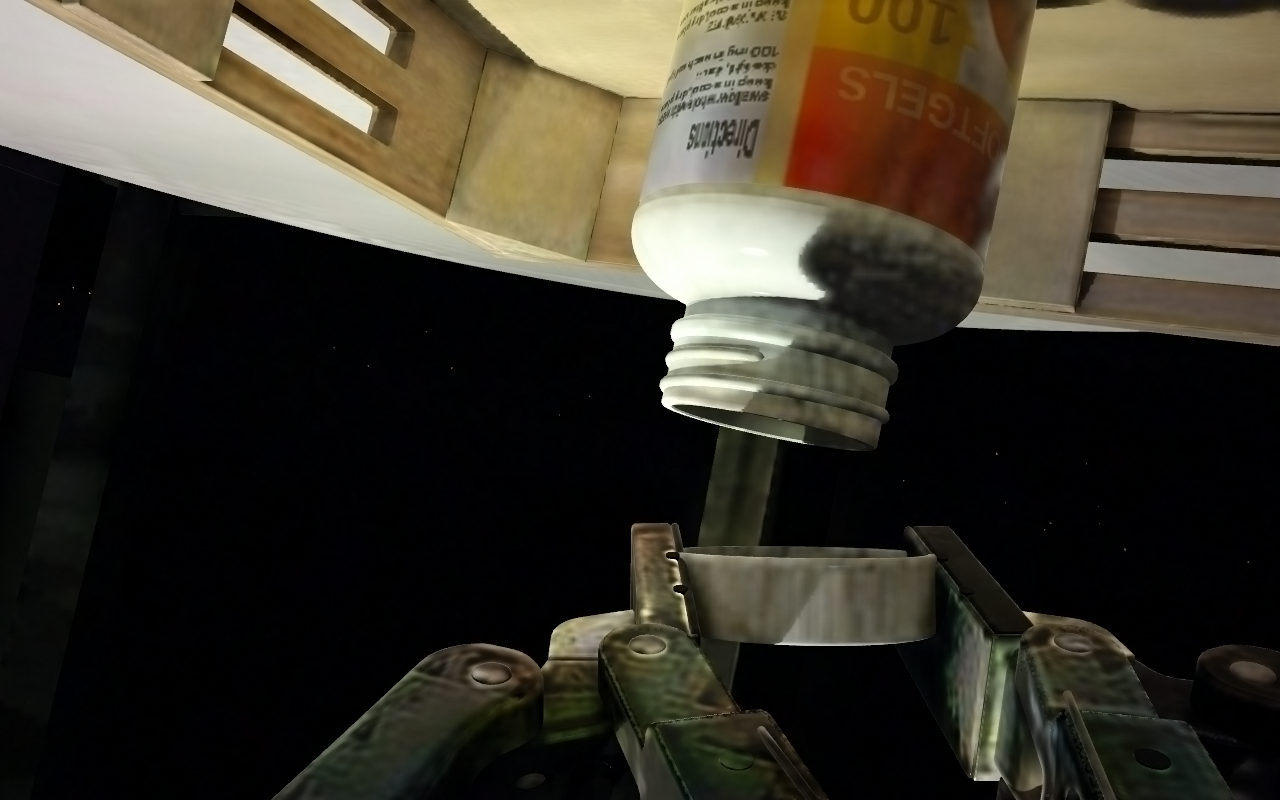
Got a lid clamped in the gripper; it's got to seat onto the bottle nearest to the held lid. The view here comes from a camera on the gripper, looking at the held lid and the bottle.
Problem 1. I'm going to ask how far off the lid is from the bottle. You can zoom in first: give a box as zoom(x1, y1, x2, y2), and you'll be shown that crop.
zoom(600, 110, 1140, 650)
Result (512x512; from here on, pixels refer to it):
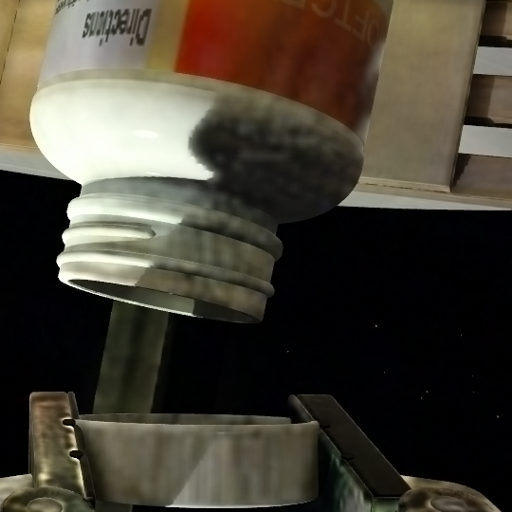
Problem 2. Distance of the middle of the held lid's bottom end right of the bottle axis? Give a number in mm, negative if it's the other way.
8.7
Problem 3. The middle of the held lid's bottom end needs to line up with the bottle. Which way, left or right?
Left
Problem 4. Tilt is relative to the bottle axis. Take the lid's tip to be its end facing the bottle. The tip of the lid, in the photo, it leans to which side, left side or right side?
left
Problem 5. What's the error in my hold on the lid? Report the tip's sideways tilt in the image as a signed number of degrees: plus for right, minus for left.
-12°
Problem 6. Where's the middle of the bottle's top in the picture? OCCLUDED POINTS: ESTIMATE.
x=158, y=300
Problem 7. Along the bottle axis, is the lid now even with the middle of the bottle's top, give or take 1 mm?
No
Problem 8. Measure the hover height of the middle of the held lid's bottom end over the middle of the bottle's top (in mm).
18.0 mm
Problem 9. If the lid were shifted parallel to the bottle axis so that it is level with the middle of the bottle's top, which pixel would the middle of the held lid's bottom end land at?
x=211, y=308
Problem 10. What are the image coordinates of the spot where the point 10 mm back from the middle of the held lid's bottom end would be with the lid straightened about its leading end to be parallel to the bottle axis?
x=176, y=480
